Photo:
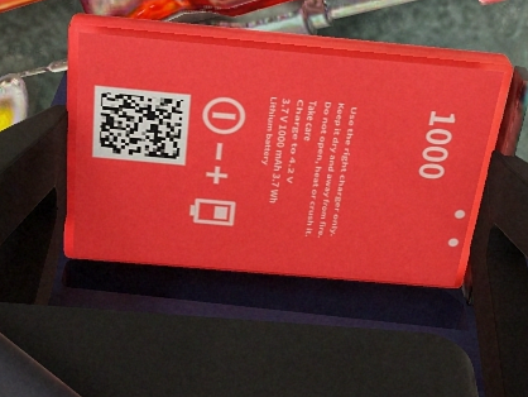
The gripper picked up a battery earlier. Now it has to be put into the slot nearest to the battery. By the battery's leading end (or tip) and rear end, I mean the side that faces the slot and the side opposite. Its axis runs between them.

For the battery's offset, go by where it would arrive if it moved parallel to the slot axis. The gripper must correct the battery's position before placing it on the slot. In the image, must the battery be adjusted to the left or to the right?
To the left
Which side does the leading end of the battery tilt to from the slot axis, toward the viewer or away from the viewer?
toward
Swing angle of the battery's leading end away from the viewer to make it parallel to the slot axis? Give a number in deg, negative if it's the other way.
6
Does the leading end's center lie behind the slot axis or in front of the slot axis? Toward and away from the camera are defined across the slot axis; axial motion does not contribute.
in front
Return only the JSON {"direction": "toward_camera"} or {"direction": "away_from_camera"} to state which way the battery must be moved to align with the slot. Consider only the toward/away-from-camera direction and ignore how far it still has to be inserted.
{"direction": "away_from_camera"}
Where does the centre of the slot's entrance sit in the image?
(269, 289)
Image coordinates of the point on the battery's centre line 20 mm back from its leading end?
(288, 171)
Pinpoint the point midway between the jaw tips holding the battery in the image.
(279, 160)
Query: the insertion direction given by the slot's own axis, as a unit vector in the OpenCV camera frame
[-0.16, 0.82, 0.56]
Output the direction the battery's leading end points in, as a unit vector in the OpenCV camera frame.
[-0.14, 0.87, 0.47]
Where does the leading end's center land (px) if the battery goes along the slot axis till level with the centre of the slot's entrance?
(270, 305)
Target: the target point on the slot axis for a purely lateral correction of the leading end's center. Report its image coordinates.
(273, 257)
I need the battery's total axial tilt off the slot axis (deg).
6
